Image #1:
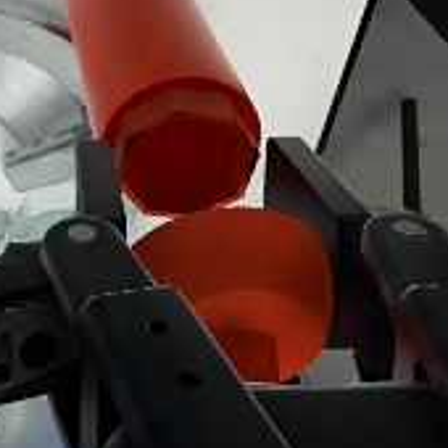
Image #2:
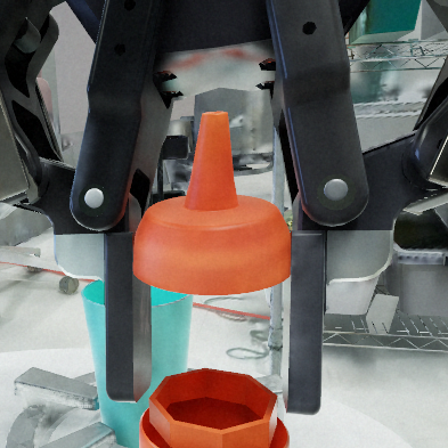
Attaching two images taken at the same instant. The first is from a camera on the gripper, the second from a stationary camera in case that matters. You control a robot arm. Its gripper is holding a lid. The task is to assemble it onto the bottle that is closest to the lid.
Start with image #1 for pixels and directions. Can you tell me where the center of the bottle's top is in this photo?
[186, 168]

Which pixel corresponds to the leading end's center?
[218, 276]

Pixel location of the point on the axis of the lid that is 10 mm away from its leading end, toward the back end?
[231, 330]

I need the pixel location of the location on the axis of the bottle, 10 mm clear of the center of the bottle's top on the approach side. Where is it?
[196, 203]

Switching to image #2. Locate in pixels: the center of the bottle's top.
[212, 397]

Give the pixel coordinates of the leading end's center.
[210, 264]

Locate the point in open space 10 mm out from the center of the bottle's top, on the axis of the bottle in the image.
[212, 357]

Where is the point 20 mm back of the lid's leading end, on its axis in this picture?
[208, 175]

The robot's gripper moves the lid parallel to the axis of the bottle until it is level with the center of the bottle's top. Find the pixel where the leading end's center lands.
[210, 389]

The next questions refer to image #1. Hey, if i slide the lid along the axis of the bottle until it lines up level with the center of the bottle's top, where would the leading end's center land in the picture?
[184, 154]

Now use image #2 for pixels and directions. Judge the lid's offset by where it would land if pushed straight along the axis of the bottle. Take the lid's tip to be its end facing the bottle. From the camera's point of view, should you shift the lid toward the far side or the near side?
The near side

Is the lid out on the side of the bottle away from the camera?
Yes

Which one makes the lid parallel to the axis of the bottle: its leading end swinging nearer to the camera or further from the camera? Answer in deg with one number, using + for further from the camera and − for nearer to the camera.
-6

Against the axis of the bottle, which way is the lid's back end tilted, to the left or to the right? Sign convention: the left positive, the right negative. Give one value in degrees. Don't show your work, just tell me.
1

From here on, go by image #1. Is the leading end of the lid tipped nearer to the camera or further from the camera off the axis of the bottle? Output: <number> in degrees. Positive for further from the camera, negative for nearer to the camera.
-6

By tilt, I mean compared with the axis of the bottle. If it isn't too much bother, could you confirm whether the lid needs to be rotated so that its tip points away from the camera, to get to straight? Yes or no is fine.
Yes

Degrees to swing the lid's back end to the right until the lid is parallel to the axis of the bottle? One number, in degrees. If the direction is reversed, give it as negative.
2

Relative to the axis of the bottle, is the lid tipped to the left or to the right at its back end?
left
